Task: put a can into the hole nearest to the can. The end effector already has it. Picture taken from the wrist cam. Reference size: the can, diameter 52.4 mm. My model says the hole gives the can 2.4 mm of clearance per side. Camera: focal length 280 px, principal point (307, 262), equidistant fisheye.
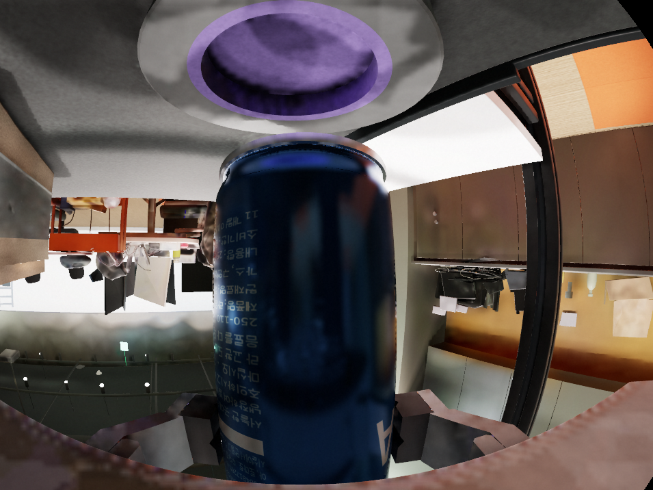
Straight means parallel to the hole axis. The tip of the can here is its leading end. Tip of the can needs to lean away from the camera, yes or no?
No
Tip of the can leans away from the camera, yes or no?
Yes
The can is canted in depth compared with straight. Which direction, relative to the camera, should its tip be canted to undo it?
Toward the camera
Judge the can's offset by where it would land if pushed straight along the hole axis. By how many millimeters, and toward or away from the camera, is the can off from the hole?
7 mm away from the camera.
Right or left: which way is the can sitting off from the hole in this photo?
right
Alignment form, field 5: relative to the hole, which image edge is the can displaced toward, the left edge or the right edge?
Right edge
